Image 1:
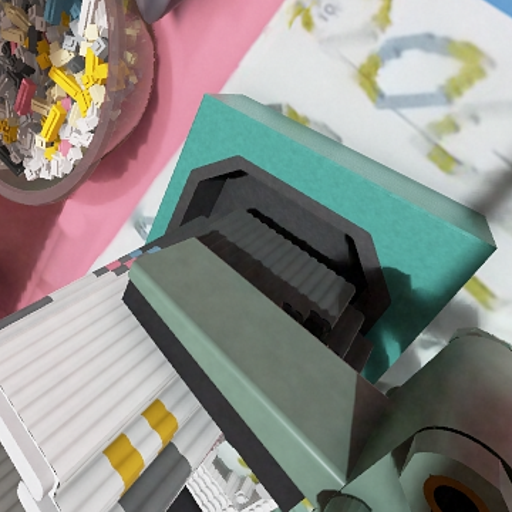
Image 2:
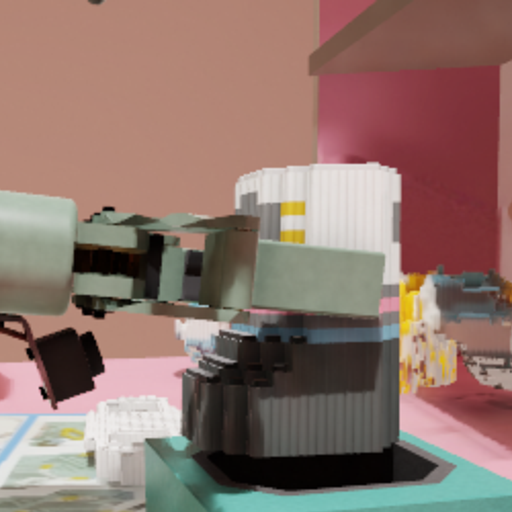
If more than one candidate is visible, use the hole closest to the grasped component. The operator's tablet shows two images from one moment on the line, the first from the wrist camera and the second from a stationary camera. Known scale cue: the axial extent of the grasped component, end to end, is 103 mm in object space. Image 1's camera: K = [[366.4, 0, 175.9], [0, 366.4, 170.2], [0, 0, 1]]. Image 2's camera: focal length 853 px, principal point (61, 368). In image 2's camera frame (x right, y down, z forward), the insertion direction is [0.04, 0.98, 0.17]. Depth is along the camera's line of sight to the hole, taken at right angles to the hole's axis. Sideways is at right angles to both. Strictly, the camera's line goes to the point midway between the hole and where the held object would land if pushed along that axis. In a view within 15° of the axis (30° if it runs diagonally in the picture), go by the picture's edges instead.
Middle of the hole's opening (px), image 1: (256, 264)
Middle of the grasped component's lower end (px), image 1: (258, 302)
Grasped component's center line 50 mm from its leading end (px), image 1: (184, 377)
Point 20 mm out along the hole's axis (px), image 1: (235, 283)
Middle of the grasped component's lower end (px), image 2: (285, 438)
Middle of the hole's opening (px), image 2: (318, 460)
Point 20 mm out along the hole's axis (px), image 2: (318, 410)
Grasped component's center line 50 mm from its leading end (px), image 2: (287, 312)
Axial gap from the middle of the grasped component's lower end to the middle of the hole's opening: 7.4 mm
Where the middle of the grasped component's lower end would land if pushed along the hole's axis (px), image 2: (285, 456)
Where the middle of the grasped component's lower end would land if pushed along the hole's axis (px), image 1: (265, 294)
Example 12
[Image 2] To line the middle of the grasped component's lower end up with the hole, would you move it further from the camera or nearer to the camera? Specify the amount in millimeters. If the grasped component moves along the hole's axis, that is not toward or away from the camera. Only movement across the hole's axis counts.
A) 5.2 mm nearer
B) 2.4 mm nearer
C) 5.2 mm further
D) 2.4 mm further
A
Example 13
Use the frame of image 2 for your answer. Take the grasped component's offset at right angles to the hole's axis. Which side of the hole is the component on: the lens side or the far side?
the far side
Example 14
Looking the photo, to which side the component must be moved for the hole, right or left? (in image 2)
Right
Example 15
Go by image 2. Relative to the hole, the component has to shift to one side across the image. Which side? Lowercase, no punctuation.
right
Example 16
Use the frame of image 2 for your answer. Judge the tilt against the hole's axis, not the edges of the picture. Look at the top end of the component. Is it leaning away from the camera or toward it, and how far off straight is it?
Away from the camera, 3 degrees
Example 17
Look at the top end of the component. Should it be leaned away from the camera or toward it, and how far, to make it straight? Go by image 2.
Toward the camera, 3 degrees
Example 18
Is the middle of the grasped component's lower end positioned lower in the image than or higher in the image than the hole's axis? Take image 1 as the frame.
Lower
